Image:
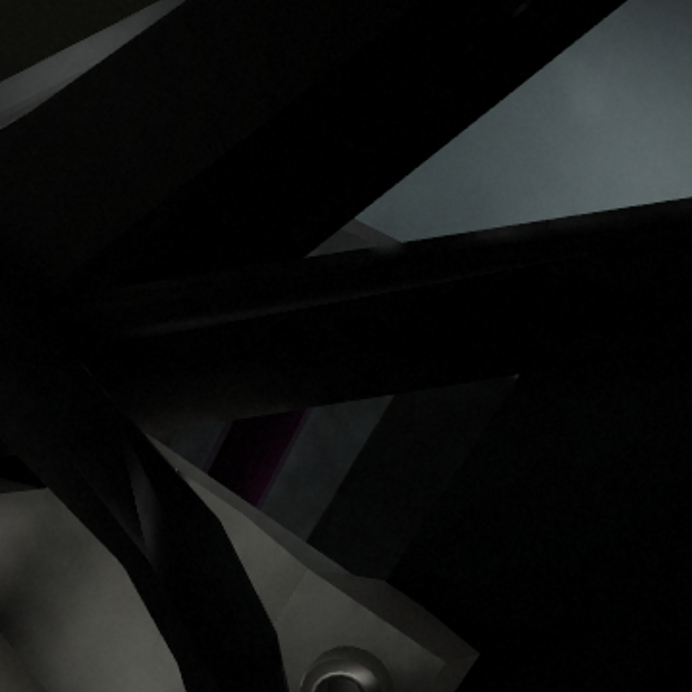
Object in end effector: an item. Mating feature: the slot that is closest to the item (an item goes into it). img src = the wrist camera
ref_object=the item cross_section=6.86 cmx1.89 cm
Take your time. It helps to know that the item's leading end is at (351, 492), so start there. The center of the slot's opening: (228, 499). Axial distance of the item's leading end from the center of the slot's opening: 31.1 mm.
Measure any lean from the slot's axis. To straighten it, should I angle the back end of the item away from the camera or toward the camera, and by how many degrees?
Toward the camera, 4.1 degrees
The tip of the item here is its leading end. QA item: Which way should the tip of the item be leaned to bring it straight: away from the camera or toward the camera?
The tip should be leaned 4.1° away from the camera.
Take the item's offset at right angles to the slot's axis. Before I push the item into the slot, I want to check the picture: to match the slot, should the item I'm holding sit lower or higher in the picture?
lower
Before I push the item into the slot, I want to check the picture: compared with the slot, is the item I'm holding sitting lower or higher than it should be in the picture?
higher
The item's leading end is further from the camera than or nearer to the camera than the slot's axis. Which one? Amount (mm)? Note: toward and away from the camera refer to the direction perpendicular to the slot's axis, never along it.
Nearer, 21.1 mm
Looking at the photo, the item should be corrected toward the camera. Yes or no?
No
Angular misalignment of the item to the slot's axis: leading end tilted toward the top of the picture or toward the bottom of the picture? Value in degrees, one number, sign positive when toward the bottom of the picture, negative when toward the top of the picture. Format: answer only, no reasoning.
-0.7
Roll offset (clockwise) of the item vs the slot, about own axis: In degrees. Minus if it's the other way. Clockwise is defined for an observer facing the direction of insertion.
1.3
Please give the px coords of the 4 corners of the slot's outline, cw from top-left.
(273, 342), (333, 356), (190, 631), (121, 643)
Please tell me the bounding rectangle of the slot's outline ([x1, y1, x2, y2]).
[121, 342, 333, 643]
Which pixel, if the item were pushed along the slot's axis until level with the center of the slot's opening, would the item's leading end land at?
(227, 402)
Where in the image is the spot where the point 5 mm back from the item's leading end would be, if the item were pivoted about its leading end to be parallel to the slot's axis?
(372, 507)
